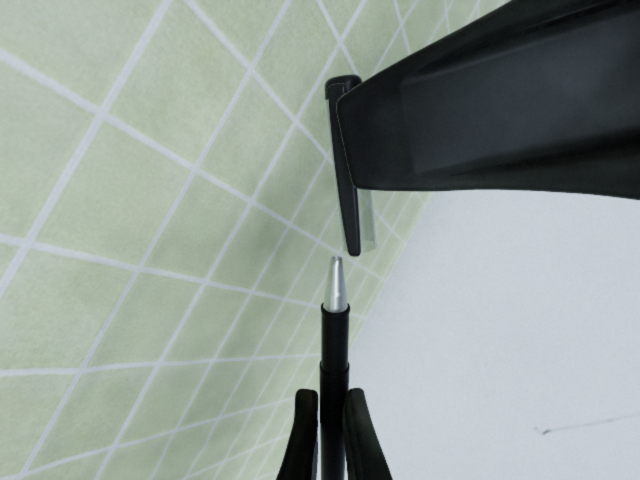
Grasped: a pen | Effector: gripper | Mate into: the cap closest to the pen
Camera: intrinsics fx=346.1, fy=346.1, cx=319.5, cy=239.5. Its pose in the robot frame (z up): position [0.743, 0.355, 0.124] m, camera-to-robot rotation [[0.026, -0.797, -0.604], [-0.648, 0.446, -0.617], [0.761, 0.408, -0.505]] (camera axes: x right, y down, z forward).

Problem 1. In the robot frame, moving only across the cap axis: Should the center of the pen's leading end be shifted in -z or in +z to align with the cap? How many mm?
+z, 2 mm
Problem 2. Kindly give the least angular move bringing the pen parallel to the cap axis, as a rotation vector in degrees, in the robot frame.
[2, 6, 4]
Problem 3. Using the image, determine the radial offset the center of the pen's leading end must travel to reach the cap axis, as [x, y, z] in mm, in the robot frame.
[-0.2, -8.1, 2.2]
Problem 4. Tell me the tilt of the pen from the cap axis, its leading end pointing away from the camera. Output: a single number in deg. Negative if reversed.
-1
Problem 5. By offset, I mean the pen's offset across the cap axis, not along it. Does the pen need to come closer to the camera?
No.
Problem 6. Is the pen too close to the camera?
Yes.
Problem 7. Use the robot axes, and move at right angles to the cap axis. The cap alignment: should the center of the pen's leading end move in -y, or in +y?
-y
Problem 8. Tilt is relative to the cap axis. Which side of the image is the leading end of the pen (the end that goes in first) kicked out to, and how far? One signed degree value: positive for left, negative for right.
-8°
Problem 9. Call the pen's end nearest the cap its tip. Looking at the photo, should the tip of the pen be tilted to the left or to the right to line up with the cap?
To the left.
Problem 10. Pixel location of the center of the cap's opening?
(359, 246)
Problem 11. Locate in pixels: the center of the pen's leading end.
(336, 257)
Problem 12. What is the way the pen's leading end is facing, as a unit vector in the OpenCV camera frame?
[0.00, -0.93, -0.38]
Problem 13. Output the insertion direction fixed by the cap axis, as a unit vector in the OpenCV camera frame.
[-0.13, -0.92, -0.36]
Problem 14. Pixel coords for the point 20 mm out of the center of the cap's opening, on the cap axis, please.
(366, 306)
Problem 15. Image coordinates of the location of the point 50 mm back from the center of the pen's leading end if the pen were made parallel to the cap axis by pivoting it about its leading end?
(354, 398)
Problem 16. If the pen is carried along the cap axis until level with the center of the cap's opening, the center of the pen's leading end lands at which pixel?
(335, 256)
